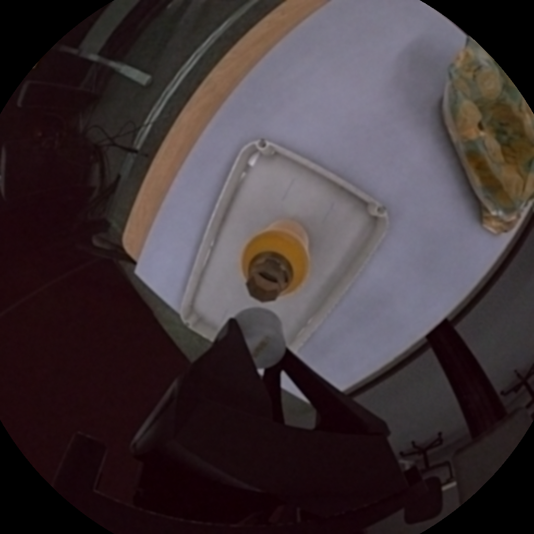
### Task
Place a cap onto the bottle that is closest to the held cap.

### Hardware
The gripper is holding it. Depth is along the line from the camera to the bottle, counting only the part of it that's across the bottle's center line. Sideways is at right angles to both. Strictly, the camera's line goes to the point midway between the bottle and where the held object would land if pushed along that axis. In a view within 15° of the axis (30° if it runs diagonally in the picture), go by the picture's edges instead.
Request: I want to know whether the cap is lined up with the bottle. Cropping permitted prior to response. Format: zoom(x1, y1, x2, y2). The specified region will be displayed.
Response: zoom(180, 260, 320, 400)
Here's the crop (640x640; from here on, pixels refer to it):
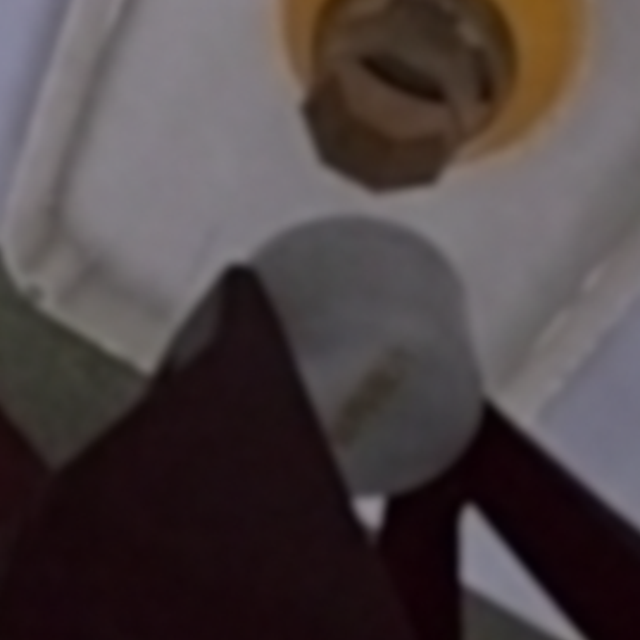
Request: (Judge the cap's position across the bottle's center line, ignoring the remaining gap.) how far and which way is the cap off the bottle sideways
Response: 6.7 mm right
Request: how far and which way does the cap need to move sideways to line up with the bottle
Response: 6.7 mm left
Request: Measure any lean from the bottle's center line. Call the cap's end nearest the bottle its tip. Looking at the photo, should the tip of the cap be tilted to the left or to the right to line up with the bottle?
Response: To the right.
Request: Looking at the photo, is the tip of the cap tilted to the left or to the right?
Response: To the left.
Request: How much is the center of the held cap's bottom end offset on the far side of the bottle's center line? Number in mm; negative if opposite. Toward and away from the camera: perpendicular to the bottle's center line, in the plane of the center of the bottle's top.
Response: 11.0
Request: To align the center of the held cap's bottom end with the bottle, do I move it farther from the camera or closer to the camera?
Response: closer
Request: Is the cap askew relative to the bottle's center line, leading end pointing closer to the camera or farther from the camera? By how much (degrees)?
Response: 7.9 deg farther
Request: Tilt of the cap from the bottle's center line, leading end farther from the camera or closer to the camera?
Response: farther
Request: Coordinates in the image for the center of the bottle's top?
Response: (381, 122)
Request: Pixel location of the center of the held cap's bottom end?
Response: (347, 317)
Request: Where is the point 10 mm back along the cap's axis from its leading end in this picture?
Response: (350, 366)
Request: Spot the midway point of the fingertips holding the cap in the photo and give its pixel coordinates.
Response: (328, 359)
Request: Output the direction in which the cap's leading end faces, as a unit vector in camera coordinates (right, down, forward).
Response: [-0.08, -0.34, 0.94]
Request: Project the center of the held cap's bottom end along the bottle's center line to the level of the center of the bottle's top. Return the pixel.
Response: (396, 196)
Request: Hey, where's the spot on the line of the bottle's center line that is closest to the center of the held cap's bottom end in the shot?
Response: (326, 233)
